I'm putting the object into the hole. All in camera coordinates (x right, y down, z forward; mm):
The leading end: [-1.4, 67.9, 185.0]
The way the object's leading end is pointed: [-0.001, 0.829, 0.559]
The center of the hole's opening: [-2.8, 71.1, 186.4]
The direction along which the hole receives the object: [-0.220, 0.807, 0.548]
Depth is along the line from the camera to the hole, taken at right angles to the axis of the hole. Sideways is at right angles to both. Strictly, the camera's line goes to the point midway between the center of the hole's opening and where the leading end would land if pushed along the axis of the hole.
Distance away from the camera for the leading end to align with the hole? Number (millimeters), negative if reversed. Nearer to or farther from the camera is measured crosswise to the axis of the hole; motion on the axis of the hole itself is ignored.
-0.8
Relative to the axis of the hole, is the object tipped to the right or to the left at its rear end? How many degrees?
left, 12°
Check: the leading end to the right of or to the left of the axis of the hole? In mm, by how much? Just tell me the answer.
right, 0.4 mm
